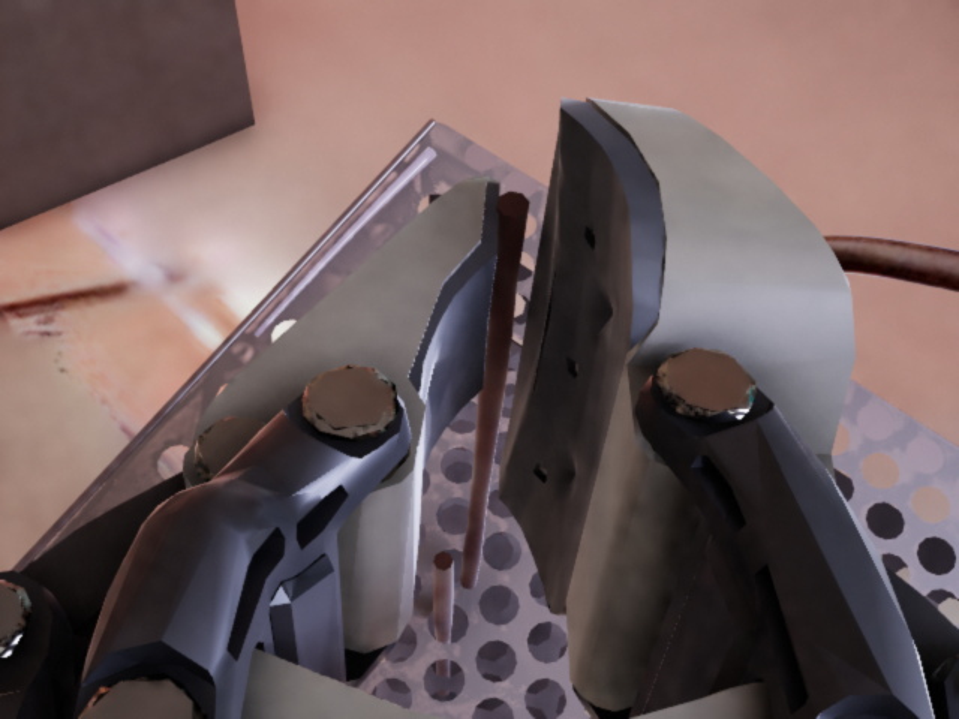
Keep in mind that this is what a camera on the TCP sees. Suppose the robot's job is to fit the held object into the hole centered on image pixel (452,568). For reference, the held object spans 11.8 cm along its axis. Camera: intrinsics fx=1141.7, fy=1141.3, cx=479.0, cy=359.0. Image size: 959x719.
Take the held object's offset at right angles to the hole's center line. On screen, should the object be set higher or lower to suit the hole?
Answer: higher
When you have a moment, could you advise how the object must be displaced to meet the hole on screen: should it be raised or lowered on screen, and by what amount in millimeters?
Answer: Raised, 3 mm
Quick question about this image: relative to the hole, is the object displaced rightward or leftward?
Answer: It's displaced rightward.
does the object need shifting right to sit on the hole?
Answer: no
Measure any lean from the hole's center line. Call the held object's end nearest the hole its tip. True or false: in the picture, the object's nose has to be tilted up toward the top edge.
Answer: True
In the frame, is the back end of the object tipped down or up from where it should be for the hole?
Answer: up
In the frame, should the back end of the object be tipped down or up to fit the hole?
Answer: down
